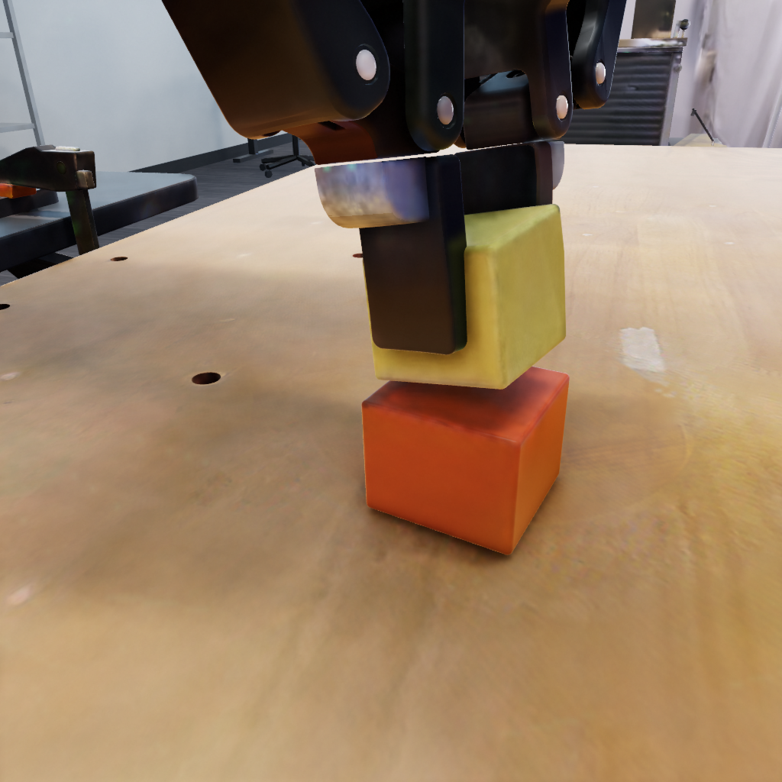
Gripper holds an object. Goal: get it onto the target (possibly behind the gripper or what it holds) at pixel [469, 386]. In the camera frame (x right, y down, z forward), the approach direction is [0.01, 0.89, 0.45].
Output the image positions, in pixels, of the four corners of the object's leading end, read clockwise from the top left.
(374, 381), (447, 336), (571, 338), (505, 391)
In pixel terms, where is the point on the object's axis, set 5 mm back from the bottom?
(468, 339)
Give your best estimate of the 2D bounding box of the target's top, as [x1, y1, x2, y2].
[357, 344, 572, 443]
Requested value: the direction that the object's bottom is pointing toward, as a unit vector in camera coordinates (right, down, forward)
[0.21, 0.91, 0.35]
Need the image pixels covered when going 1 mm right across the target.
4.4
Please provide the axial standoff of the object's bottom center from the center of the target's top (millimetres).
6.4 mm
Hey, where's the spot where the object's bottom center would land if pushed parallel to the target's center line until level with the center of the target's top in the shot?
(470, 385)
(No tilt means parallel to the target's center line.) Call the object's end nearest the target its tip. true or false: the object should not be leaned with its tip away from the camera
false
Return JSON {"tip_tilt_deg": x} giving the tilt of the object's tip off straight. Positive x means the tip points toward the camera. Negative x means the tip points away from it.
{"tip_tilt_deg": 4}
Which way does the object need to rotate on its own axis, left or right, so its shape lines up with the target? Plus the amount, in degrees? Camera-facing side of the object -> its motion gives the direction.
Right, 9°
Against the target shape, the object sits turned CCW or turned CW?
CW
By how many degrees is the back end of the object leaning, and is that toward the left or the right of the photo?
12°, toward the left.
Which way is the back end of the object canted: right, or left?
It's canted left.
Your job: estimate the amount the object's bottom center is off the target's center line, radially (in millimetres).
0.6 mm
